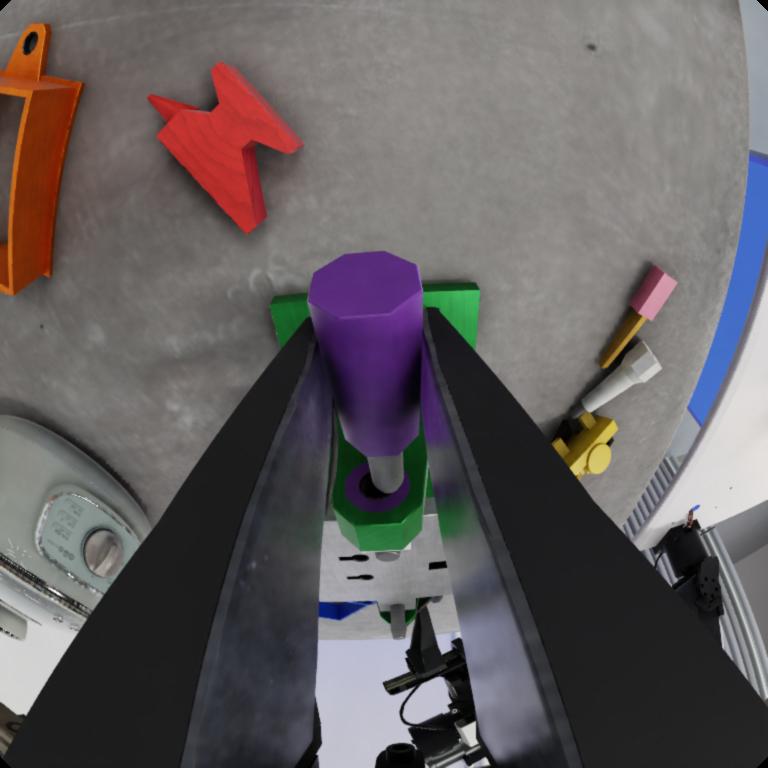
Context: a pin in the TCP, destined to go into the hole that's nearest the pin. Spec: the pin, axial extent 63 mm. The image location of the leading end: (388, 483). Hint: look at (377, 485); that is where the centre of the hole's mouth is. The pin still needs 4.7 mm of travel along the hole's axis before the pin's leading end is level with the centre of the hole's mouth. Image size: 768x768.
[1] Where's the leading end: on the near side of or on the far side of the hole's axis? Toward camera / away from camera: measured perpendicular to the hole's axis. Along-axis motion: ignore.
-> Near side

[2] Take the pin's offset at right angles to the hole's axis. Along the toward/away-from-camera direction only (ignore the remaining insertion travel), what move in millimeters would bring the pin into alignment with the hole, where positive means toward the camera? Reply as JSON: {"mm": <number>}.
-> {"mm": -3.3}

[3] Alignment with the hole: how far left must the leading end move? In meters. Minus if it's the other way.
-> 0.0030

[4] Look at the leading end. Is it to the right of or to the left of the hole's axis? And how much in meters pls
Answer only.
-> Right, 0.0030 m

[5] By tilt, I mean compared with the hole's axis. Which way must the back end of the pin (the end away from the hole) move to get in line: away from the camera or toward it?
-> Away from the camera

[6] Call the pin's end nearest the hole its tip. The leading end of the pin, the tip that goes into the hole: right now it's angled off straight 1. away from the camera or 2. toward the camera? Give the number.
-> 1

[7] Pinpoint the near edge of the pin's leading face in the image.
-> (390, 494)

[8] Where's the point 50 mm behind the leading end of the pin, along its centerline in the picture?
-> (372, 350)

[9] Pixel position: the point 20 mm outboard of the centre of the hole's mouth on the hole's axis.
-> (369, 435)

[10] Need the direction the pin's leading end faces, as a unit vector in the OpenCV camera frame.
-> [0.06, 0.62, 0.78]

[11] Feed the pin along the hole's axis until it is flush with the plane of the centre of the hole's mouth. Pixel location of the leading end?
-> (389, 493)

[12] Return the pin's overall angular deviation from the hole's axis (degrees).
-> 14 degrees
